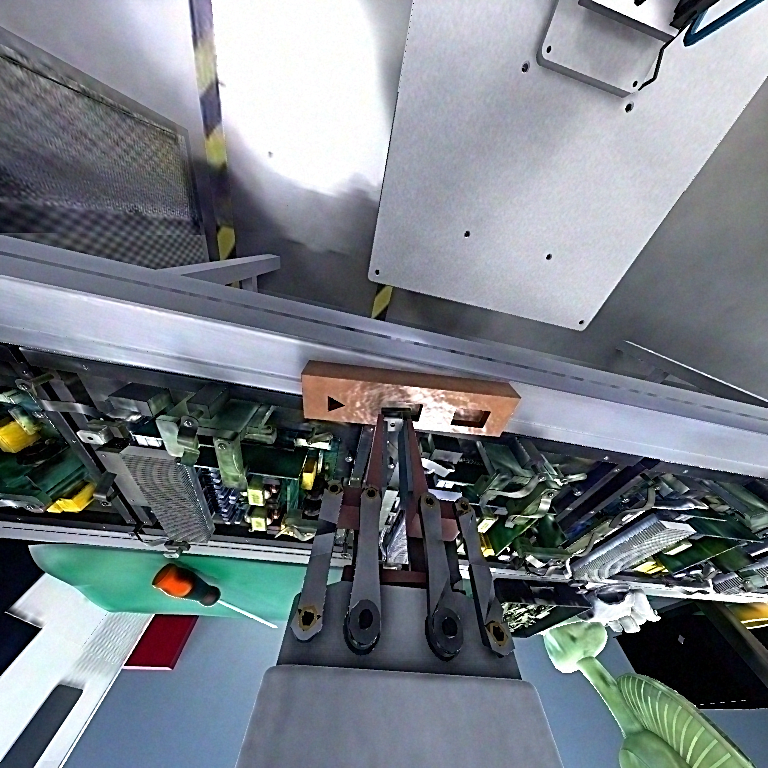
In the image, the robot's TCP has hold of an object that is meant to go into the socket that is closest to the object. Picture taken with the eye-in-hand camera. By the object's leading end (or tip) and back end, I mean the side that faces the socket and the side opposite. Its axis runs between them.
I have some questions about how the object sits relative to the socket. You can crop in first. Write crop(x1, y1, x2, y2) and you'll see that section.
crop(330, 360, 430, 460)
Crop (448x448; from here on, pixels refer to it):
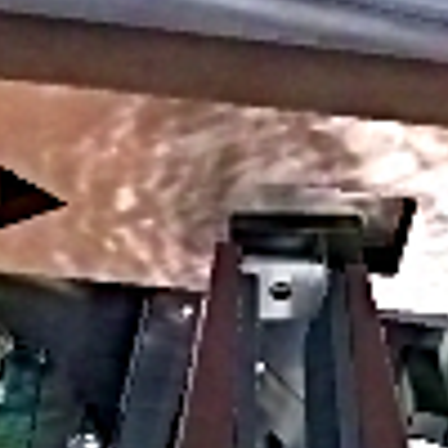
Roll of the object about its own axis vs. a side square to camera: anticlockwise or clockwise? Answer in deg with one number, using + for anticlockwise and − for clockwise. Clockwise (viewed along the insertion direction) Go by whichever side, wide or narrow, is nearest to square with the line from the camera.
-4
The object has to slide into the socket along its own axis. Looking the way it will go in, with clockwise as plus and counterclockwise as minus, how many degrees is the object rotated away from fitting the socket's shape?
-7°
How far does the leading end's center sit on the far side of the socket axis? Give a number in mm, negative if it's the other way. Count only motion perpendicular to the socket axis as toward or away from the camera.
-0.9
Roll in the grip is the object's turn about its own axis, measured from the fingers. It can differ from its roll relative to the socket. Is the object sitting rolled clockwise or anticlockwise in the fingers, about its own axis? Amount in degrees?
11 degrees anticlockwise
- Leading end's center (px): [295, 242]
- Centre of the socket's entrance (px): [329, 231]
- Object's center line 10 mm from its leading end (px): [297, 277]
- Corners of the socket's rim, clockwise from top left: [256, 181], [418, 198], [396, 277], [242, 262]
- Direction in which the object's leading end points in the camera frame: [0.01, -0.49, 0.87]
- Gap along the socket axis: 3.4 mm
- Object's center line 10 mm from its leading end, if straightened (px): [297, 280]
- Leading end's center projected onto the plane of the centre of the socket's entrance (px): [294, 230]
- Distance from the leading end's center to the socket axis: 6.3 mm
